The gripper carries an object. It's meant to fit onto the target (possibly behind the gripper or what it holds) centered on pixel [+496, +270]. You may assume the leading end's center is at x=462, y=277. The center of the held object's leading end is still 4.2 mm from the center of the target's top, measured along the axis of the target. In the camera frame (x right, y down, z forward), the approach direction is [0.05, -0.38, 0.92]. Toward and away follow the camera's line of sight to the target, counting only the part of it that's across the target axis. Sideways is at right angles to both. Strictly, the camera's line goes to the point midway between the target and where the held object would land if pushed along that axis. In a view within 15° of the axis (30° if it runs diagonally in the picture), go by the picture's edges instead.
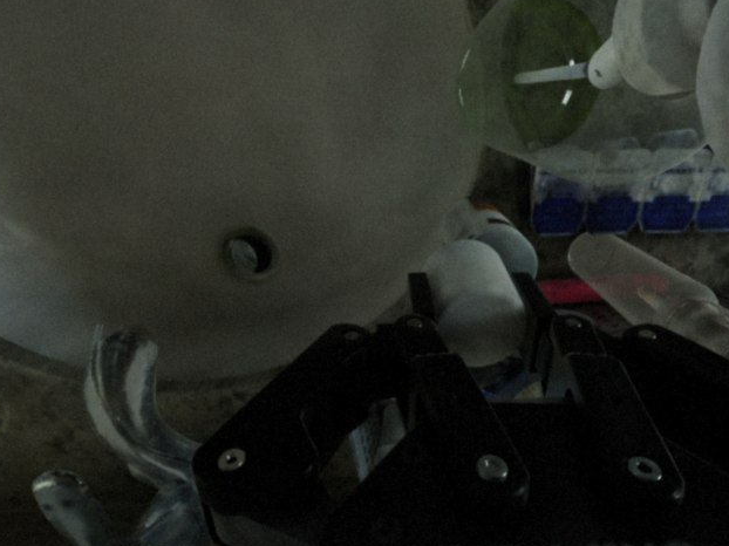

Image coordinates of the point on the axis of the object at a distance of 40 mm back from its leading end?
x=478, y=330
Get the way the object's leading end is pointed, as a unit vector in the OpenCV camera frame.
[0.02, -0.48, 0.88]
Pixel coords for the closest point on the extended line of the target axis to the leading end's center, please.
x=498, y=273
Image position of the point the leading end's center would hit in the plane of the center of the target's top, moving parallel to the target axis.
x=460, y=273
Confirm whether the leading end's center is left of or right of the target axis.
Left
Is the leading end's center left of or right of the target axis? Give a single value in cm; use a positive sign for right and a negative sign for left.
-1.4
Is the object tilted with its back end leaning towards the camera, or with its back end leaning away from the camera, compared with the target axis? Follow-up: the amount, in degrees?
Away, 6 degrees
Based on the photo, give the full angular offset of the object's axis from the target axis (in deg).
6 degrees
